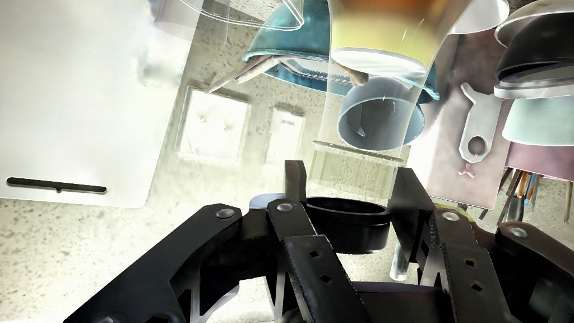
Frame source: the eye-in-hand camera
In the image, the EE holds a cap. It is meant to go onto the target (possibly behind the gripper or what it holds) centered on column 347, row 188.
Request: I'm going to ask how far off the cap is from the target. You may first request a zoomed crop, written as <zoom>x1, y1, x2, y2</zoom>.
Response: <zoom>270, 130, 420, 280</zoom>
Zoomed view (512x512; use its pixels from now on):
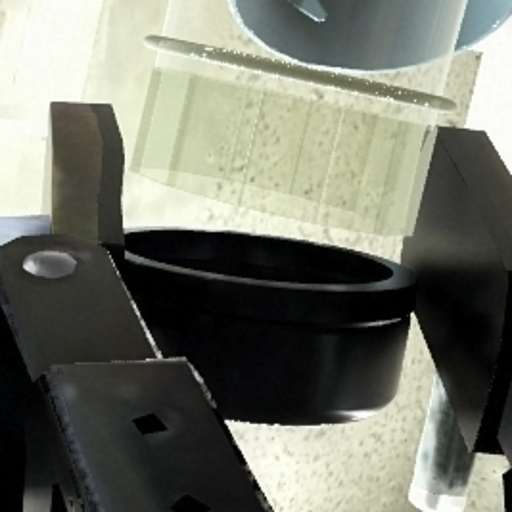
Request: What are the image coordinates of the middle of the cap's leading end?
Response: [252, 254]
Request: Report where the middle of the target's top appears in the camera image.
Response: [265, 199]
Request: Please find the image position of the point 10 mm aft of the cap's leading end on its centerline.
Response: [244, 335]
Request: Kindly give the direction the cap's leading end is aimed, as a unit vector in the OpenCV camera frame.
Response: [0.10, -0.99, -0.06]
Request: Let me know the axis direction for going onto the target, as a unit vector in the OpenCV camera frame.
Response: [0.22, -0.97, -0.05]
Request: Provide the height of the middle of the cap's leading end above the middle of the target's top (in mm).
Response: 6.9
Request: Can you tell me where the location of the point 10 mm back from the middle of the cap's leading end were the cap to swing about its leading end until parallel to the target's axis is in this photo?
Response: [234, 334]
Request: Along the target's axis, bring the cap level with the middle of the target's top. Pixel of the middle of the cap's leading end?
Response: [265, 199]
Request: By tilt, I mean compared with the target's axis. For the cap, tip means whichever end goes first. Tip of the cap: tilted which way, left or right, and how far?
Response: 7° to the left
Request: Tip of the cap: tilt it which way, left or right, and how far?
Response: 7° to the right
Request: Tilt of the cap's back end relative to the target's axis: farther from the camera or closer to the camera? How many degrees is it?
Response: 2 degrees farther
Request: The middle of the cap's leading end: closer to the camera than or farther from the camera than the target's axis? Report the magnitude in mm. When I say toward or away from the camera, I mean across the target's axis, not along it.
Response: Can't tell exactly from this view: somewhere between 4.0 mm closer and 8.0 mm farther. A closer look or another angle would help.
